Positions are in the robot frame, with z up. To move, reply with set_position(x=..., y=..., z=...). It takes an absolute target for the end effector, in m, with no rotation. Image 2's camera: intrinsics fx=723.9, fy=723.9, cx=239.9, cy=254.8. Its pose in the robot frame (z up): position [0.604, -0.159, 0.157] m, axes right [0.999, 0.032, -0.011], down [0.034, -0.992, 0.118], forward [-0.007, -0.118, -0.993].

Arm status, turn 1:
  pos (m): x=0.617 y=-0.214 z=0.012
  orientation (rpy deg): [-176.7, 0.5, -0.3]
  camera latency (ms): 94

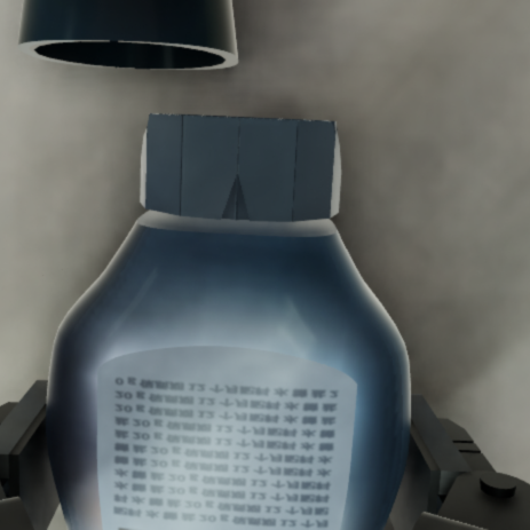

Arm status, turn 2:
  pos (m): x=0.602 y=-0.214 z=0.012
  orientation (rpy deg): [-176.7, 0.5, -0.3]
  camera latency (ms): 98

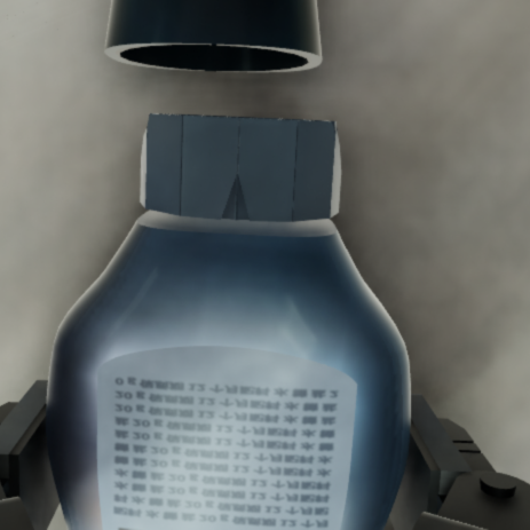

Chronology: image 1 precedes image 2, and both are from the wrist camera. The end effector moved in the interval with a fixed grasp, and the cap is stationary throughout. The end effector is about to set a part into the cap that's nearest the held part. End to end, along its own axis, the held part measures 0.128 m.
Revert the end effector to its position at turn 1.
set_position(x=0.617, y=-0.214, z=0.012)
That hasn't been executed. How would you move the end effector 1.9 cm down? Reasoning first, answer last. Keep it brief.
Now at x=0.602 y=-0.214 z=0.012
Move by x=0.000 y=0.000 z=-0.019
x: 0.602 + 0.000 = 0.602
y: -0.214 + 0.000 = -0.214
z: 0.012 - 0.019 = -0.007
=> set_position(x=0.602, y=-0.214, z=-0.007)
